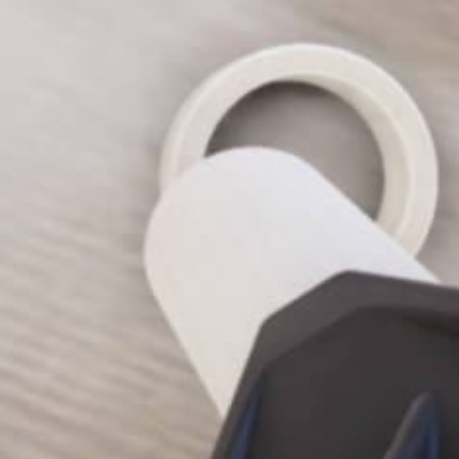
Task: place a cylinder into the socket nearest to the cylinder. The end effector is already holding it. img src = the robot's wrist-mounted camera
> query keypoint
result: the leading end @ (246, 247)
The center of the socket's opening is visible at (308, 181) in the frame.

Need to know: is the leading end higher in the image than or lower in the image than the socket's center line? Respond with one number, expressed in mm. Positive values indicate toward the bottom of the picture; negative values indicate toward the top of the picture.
9.3
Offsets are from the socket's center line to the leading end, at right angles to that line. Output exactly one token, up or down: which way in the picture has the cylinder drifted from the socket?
down
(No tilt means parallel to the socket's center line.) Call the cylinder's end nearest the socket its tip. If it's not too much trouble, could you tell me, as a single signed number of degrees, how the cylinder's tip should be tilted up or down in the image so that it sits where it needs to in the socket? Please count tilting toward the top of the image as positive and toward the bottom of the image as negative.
-15°
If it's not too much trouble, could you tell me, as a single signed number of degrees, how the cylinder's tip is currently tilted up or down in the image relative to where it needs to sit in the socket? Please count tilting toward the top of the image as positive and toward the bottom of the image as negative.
+15°
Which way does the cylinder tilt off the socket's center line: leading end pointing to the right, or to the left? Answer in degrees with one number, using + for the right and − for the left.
-5
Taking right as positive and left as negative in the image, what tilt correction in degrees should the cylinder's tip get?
5°
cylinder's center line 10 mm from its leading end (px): (265, 270)
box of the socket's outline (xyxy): [199, 72, 412, 289]
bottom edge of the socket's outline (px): (308, 290)
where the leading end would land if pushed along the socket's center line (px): (236, 243)
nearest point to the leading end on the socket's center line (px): (321, 182)
